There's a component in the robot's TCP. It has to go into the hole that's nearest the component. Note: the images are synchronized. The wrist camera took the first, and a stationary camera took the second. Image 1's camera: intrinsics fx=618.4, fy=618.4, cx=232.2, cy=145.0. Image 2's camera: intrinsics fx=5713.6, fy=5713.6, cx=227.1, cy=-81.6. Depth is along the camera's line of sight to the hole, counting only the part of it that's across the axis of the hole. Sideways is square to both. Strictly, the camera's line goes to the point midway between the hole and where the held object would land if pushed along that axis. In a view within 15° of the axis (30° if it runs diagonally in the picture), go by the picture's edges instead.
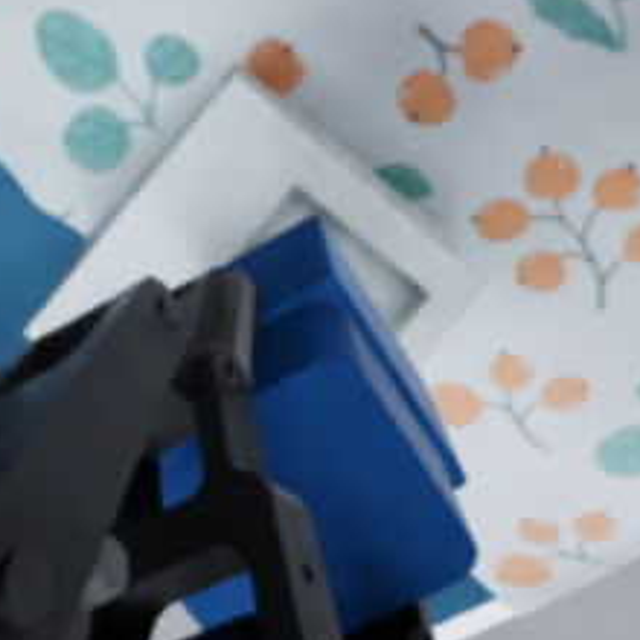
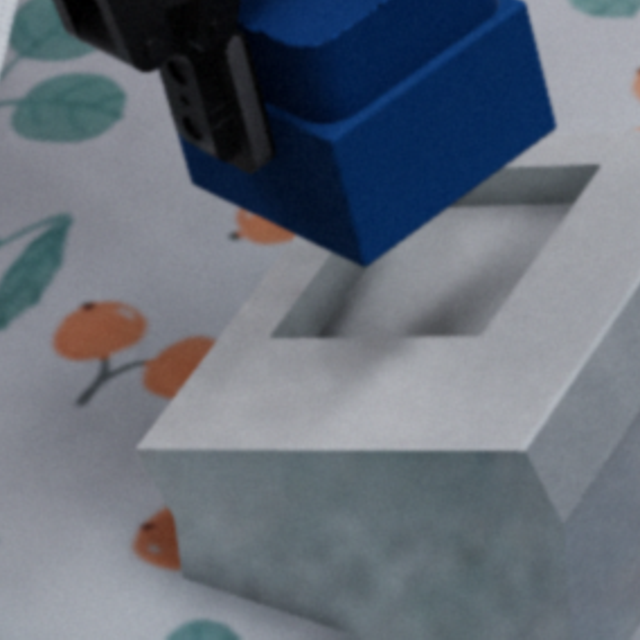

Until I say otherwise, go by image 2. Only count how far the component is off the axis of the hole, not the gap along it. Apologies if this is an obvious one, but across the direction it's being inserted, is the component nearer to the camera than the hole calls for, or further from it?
nearer
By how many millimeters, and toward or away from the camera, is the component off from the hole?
15.7 mm toward the camera.
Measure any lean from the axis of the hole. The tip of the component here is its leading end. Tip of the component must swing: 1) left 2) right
2
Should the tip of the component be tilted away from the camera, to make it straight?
No
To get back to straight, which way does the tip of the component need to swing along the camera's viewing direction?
Toward the camera
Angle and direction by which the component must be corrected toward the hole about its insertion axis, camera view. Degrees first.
18° counterclockwise
